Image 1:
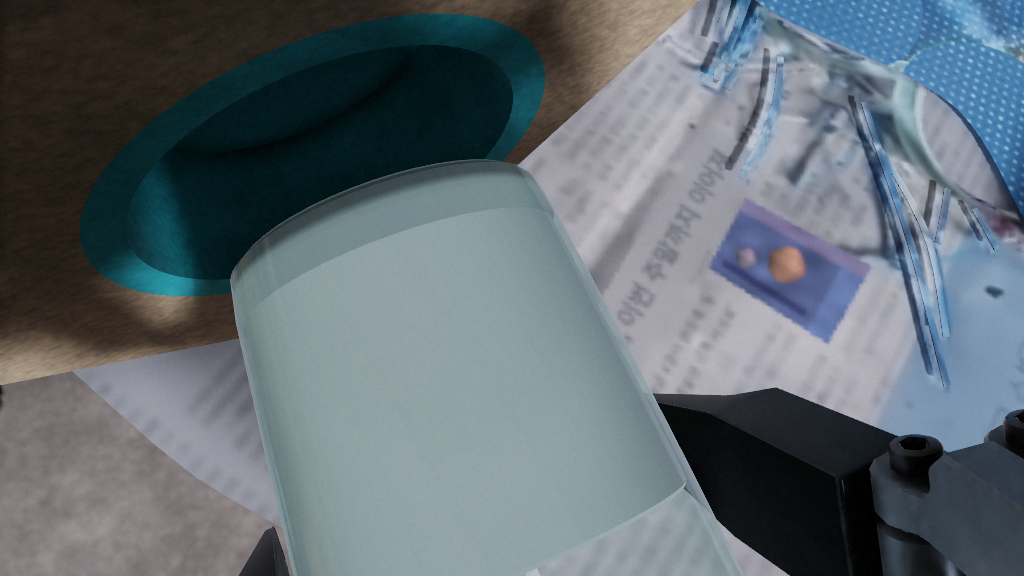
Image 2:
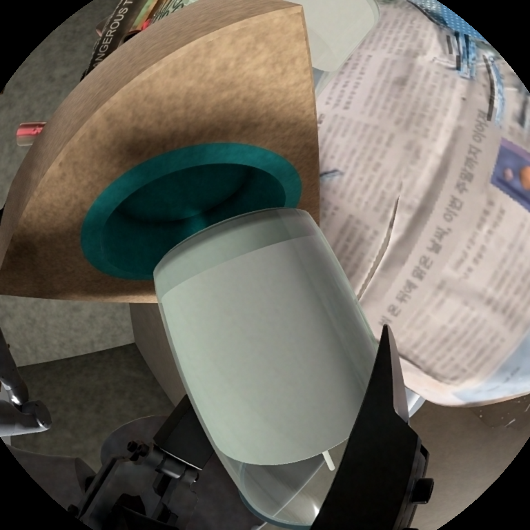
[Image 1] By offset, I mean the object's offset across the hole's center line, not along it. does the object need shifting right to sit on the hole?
no
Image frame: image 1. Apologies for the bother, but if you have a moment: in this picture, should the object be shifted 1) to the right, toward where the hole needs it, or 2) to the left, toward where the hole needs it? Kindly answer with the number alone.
2
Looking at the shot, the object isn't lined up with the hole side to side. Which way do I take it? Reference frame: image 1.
Left
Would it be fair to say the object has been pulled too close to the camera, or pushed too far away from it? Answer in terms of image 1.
pushed
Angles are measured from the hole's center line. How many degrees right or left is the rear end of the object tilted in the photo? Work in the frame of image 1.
5° left.
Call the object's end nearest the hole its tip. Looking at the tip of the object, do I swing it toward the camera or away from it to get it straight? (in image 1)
Away
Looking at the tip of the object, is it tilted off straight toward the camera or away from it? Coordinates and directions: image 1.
Toward
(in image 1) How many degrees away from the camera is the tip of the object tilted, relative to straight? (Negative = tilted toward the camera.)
-3°
